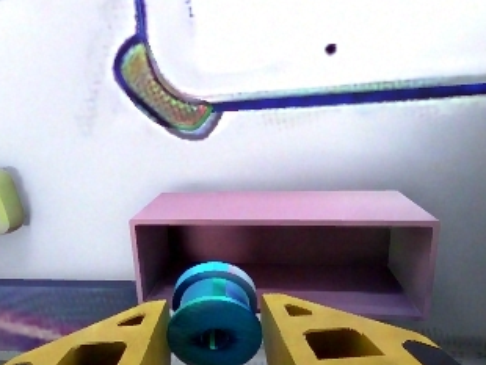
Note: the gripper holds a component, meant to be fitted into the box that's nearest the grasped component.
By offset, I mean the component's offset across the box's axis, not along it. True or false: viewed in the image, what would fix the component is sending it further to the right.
True

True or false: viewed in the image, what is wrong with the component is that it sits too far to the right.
False

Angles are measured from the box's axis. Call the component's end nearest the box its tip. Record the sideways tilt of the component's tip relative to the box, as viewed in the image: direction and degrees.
Left, 9°

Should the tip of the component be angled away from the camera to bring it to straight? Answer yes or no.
yes

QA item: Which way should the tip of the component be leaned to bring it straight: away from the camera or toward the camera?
The tip should be leaned 8° away from the camera.

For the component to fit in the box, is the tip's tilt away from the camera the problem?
No

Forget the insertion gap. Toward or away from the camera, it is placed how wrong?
Too far away from the camera

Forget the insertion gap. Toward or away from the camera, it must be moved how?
Toward the camera

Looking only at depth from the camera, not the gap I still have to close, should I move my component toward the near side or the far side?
Toward the near side.
